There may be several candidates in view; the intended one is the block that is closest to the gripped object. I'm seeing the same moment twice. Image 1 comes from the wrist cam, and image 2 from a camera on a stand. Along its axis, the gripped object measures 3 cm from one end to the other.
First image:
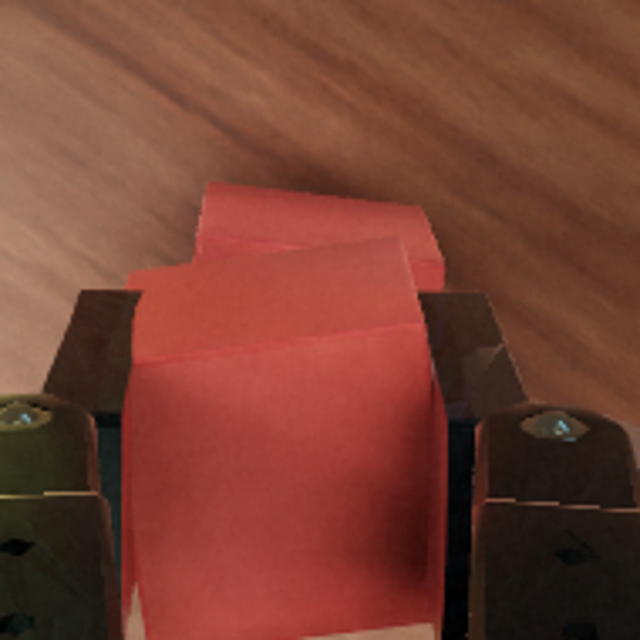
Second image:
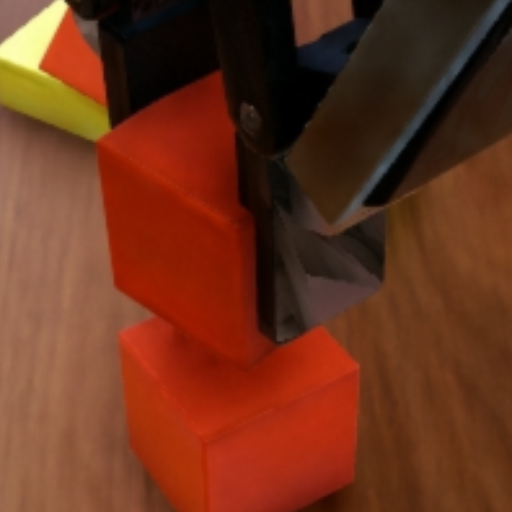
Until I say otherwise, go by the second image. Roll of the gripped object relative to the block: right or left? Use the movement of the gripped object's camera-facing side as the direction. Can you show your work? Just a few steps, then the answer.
Across its leading end, its midline runs from [176, 331] to [299, 237]
Matched to the block, that would run from [161, 318] to [315, 248]
So it's rolled about 15° right
So: right
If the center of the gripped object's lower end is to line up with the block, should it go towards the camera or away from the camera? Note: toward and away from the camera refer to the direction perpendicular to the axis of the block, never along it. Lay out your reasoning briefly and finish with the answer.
The second image: leading end at [240, 282], block at [236, 348]
The first image: leading end at [282, 379], block at [304, 374]
Let g be the gap along the axis, d the offset away from the second image's camera, and s the offset to the right in the second image
s ≈ 1.0 mm
In the second image it looks 10.5 mm out along the axis: 0.7 g + 0.72 d = 10.5
In the first image it looks 0.5 mm out along the axis: 0.33 g - 0.62 d - 0.71 s = 0.5
Solving: g = 11.0 mm, d = 3.9 mm
So: towards
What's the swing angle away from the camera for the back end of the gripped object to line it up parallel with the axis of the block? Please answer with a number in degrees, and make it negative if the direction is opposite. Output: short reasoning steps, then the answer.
Leading end at [240, 282]
30 mm back along its center line: [232, 134]
If it were straight, that would be at [234, 133]
The difference has a component of 1.0 px towards the camera
At about 4.24 px/mm, that's 1.0 / 4.24 = 0.2 mm
Its back end leans asin(0.2 / 30) = 0° that way
So: 0
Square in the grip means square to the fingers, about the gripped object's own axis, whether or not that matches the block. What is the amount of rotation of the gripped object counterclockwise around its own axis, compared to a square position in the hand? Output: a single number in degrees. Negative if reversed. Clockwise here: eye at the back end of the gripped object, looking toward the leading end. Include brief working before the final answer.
Across its leading end, its midline runs from [176, 331] to [299, 237]
Square in the fingers, that would run from [167, 324] to [309, 243]
So it's rolled about 9° counterclockwise
So: 9
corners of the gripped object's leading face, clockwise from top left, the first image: [127, 270], [402, 233], [435, 486], [168, 521]
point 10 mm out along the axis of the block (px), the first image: [306, 404]
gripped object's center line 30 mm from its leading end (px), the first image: [286, 497]
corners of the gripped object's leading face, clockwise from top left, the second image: [111, 288], [235, 199], [368, 277], [245, 377]
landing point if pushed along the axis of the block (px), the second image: [241, 330]
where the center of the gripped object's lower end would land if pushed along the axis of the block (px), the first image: [282, 347]
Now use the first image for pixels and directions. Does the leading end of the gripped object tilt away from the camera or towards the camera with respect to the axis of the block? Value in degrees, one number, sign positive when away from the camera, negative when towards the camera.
-1
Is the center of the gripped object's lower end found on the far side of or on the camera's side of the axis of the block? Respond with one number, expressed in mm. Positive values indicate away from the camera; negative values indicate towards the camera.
-3.3
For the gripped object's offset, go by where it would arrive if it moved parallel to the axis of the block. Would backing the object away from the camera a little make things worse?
No
